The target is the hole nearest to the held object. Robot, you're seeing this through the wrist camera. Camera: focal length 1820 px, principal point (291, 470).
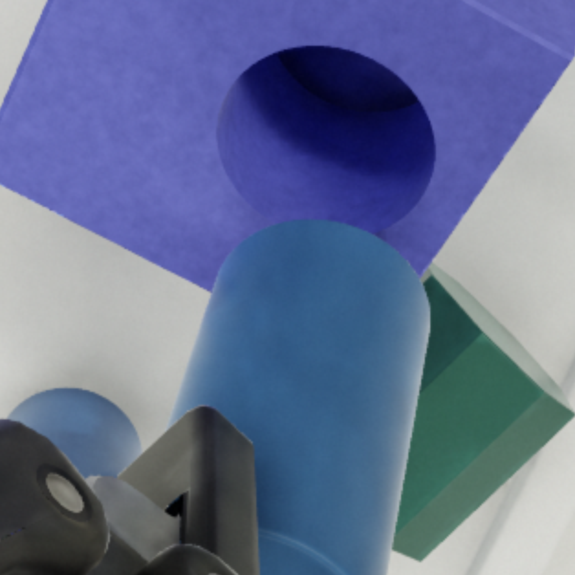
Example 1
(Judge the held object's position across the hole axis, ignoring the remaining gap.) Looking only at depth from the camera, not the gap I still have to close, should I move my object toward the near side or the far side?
Toward the near side.
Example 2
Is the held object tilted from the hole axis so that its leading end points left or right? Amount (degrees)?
Left, 1.3 degrees
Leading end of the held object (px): (321, 309)
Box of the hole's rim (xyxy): [217, 45, 435, 239]
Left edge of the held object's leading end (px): (216, 277)
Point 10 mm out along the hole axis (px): (312, 185)
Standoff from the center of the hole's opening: 20 mm
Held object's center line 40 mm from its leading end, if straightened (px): (262, 508)
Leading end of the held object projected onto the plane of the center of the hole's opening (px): (346, 225)
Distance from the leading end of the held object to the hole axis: 13 mm
